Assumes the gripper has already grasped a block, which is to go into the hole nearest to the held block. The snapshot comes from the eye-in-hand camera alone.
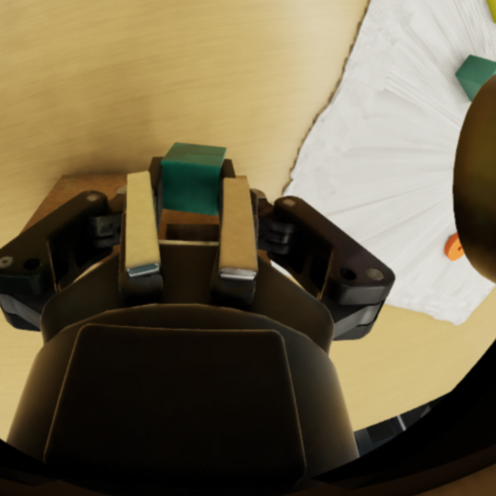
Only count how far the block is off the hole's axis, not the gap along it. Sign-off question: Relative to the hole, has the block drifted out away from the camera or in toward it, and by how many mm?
Out away from the camera, 12.6 mm

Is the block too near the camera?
No

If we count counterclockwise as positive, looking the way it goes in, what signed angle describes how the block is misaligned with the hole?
-12°

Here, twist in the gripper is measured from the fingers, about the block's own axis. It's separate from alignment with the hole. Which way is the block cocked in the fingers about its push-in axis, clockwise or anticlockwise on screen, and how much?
clockwise, 11°

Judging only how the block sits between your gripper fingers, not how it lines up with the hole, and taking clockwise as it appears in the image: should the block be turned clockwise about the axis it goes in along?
No
